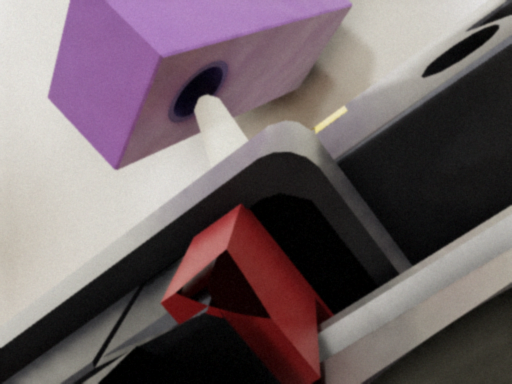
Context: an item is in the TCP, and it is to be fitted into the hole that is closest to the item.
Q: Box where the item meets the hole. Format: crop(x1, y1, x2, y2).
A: crop(170, 10, 310, 150)
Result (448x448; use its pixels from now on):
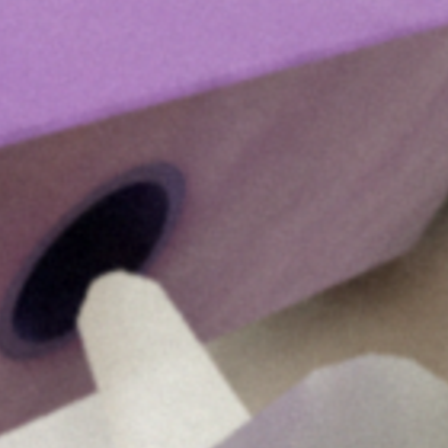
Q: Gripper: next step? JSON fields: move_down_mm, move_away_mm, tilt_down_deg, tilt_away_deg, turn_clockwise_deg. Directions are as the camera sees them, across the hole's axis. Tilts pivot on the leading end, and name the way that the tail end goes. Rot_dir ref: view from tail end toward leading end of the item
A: {"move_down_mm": -0.2, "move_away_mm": 0.4, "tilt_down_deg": -18, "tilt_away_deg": 4, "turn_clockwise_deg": 0}
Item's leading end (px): (107, 283)
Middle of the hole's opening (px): (92, 264)
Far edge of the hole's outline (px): (119, 291)
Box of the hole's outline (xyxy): [12, 181, 168, 343]
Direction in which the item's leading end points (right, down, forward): [-0.43, -0.87, 0.23]
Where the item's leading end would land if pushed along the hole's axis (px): (88, 264)
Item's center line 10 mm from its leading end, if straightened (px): (202, 376)
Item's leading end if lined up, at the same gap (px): (110, 282)
